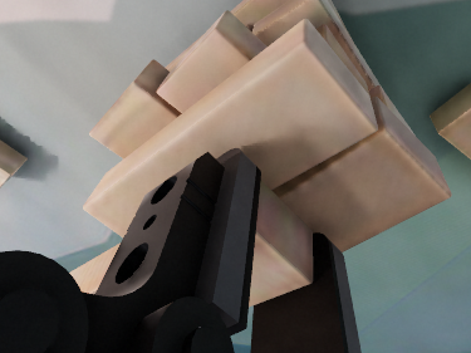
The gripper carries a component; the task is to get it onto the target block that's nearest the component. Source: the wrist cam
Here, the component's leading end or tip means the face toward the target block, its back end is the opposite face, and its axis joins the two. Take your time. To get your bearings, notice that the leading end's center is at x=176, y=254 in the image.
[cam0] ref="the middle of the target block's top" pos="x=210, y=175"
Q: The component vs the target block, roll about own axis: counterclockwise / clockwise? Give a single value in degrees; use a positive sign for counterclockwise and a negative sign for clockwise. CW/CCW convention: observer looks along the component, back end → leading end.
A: -1.6
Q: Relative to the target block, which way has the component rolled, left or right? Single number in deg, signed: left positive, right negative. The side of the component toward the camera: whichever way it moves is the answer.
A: -1.6
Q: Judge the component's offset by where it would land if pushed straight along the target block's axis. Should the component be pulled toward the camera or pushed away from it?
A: pulled
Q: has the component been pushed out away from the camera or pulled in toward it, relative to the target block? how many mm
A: pushed out away from the camera, 31 mm
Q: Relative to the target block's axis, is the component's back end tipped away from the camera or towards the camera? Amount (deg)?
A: Towards, 0.5°
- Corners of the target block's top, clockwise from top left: x=78, y=208, x=305, y=38, x=383, y=131, x=150, y=260
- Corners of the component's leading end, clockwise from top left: x=64, y=274, x=249, y=166, x=314, y=230, x=126, y=314
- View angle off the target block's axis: 44.1°
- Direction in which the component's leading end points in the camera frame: [0.10, -0.52, 0.85]
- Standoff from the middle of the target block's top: 1 mm
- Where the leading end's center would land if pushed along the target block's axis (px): x=177, y=251
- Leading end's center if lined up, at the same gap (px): x=209, y=178
